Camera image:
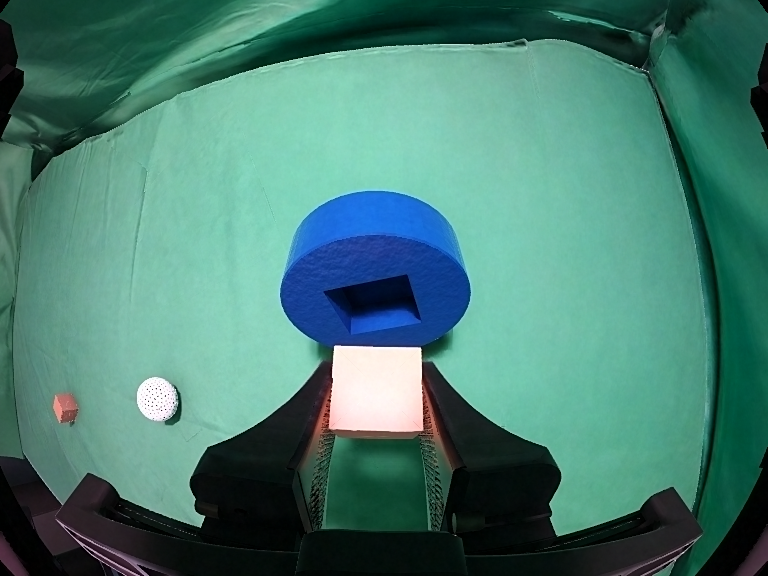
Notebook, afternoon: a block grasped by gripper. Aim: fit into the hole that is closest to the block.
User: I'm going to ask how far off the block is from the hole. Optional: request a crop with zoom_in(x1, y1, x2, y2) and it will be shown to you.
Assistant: zoom_in(230, 190, 530, 490)
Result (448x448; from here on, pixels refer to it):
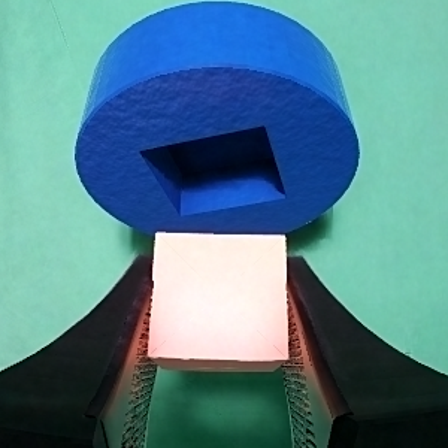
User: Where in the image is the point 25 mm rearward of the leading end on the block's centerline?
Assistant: (218, 348)
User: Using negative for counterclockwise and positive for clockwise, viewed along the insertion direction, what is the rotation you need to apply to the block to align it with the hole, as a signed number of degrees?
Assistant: -16.3°
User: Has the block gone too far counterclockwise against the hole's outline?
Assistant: No
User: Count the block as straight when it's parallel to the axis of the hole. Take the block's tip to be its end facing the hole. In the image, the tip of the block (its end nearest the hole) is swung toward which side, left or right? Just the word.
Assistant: right
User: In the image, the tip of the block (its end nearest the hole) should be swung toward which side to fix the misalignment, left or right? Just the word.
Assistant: left
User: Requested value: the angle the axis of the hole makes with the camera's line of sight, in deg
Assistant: 52.5 deg
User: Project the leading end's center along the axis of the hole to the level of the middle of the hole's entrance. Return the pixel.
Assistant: (218, 169)
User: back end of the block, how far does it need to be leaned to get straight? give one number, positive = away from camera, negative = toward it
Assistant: -9.4°
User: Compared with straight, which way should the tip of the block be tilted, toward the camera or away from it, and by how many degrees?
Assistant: Away from the camera, 9.4°
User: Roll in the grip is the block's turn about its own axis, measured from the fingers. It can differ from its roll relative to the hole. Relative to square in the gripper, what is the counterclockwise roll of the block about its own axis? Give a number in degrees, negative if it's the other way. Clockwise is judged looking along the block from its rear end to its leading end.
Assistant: -0.5
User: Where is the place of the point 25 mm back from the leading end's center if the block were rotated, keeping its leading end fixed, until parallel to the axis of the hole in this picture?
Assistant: (222, 344)
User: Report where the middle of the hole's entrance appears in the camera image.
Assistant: (217, 176)
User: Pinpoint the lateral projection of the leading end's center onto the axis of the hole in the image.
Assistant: (218, 259)
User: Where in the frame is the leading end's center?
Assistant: (220, 254)
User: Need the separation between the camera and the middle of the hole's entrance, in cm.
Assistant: 14.6 cm
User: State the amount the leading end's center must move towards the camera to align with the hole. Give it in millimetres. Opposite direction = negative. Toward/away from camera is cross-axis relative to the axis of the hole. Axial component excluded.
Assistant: -3
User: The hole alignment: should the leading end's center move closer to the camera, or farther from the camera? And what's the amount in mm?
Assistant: farther, 3 mm
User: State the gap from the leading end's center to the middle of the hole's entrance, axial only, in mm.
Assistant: 28 mm
